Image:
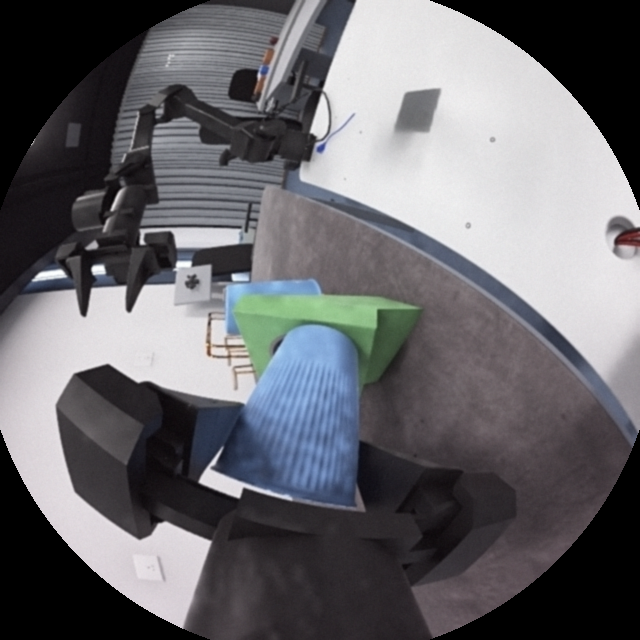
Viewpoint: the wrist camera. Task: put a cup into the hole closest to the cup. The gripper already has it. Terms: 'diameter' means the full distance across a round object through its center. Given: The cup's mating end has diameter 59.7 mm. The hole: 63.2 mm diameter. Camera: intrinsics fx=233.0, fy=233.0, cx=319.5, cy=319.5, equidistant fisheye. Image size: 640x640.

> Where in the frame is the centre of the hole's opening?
(308, 361)
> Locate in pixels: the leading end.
(320, 350)
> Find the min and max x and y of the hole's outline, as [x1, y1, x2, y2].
[273, 336, 345, 381]
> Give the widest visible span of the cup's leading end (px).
74
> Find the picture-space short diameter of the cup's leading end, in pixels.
45
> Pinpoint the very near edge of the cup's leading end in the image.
(327, 325)
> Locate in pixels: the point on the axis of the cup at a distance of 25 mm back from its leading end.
(313, 377)
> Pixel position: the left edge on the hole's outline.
(273, 351)
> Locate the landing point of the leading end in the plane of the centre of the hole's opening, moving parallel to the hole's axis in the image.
(320, 347)
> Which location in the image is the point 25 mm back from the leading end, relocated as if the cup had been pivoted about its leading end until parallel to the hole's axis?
(313, 377)
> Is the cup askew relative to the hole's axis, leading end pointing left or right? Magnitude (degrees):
0.2° right
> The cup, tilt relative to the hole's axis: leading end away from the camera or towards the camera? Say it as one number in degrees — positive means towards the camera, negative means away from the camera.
0.1
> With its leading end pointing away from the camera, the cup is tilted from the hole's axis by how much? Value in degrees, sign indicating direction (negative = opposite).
-0.1
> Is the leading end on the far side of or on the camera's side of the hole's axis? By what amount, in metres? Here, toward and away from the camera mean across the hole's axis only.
0.0224 m to the camera's side
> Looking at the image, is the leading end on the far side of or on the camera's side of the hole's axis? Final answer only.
camera's side
